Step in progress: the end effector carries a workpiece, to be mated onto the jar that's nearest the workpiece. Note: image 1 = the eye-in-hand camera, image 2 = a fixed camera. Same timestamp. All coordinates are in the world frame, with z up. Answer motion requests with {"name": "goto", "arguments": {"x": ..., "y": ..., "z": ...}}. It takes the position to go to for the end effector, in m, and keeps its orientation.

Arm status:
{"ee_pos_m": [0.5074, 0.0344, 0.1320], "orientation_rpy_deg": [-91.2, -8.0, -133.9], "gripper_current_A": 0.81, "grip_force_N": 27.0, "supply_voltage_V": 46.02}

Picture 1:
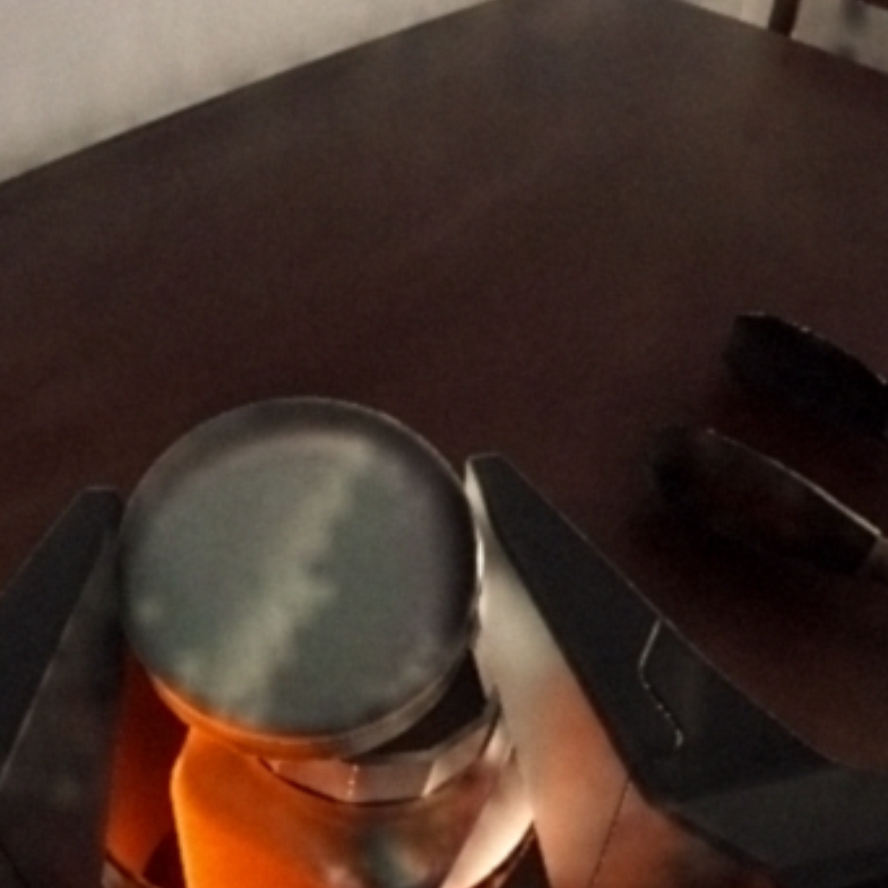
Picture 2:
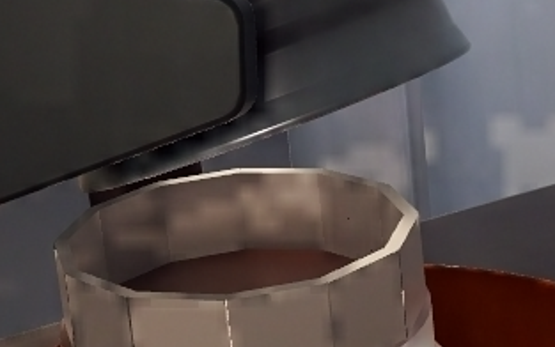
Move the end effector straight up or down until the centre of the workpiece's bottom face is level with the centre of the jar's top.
{"name": "goto", "arguments": {"x": 0.5074, "y": 0.0344, "z": 0.1239}}

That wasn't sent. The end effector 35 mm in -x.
{"name": "goto", "arguments": {"x": 0.4724, "y": 0.0344, "z": 0.1320}}
